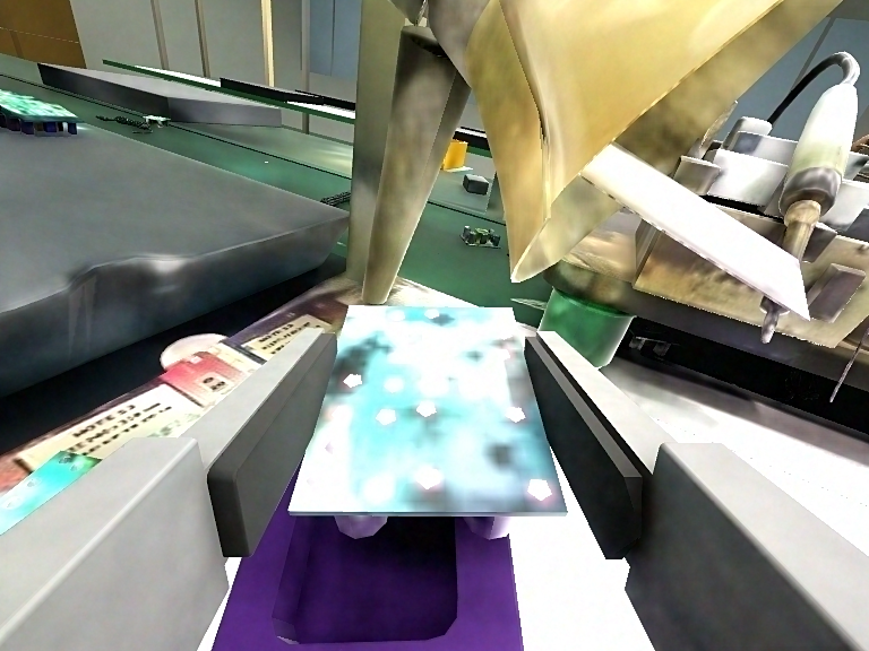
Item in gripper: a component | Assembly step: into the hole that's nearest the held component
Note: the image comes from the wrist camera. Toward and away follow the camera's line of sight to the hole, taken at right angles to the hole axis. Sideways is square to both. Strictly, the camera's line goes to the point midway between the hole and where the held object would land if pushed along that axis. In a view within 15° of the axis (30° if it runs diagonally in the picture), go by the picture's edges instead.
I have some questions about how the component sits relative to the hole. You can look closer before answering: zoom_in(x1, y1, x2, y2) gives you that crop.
zoom_in(170, 121, 700, 651)
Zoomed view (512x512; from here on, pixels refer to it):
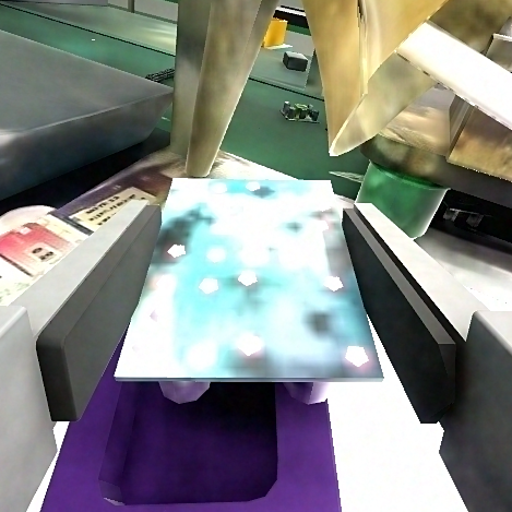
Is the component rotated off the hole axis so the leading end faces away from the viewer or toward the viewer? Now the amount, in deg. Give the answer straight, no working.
toward, 1°
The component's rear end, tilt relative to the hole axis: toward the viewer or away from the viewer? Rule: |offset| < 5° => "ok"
ok
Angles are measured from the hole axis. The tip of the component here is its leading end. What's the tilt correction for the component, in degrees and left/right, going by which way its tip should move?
10° right
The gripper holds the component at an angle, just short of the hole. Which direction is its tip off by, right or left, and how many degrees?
Left, 10 degrees
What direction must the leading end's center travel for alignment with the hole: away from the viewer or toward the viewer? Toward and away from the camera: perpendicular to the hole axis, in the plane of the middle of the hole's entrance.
toward
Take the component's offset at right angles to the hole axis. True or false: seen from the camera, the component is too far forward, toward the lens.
False
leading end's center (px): (249, 299)
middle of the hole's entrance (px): (198, 367)
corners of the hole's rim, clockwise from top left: (147, 282), (271, 273), (279, 503), (91, 505)
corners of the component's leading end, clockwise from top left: (192, 229), (310, 231), (337, 408), (154, 405)
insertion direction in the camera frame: [0.13, 0.71, 0.69]
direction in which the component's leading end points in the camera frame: [-0.02, 0.78, 0.63]
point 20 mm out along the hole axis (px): (173, 329)
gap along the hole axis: 8 mm
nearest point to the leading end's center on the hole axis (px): (189, 353)
